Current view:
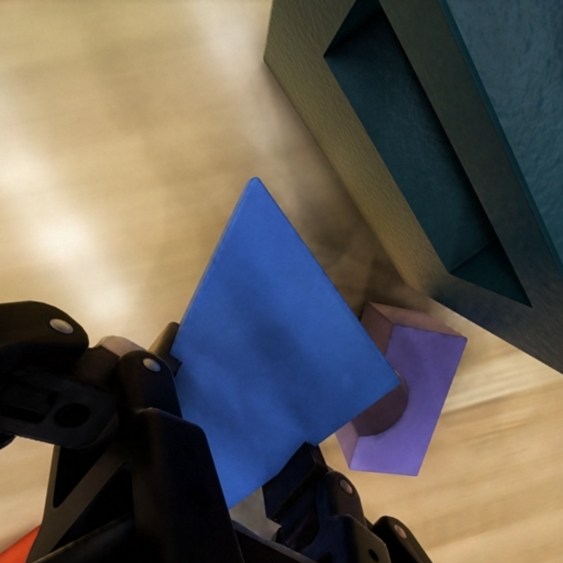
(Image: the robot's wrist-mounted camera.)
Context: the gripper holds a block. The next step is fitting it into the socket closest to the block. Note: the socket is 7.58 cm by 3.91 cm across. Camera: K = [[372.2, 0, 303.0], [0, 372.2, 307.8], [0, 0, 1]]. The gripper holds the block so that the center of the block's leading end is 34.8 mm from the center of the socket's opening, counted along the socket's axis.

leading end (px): x=323, y=277
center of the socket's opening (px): x=421, y=174
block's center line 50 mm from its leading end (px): x=199, y=369
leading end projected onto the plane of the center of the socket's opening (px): x=412, y=211
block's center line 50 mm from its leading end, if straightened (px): x=201, y=368
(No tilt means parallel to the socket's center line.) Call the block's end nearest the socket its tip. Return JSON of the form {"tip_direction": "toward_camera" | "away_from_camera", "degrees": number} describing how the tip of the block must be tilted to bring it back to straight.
{"tip_direction": "toward_camera", "degrees": 2}
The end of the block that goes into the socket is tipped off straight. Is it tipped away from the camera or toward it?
away
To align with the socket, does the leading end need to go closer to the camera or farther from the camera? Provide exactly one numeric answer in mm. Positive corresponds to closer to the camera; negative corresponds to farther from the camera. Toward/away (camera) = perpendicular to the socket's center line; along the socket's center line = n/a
22.3
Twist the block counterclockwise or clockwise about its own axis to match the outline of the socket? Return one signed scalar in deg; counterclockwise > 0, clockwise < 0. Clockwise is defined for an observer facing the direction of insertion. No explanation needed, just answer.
1
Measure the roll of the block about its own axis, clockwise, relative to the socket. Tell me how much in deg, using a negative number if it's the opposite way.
1
